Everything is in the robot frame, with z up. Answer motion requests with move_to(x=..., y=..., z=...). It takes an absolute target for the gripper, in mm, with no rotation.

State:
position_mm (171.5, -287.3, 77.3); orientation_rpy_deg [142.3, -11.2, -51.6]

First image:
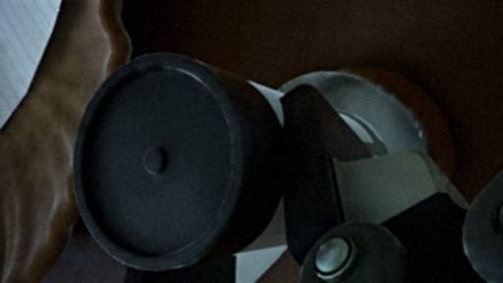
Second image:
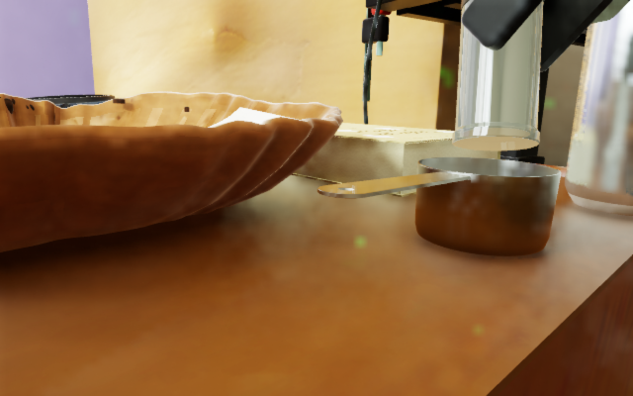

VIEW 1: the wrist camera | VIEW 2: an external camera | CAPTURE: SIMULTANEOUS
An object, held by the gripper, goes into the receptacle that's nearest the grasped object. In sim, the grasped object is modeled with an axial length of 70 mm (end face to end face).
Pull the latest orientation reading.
[142.3, -11.2, -51.6]
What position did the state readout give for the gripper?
(171.5, -287.3, 77.3)
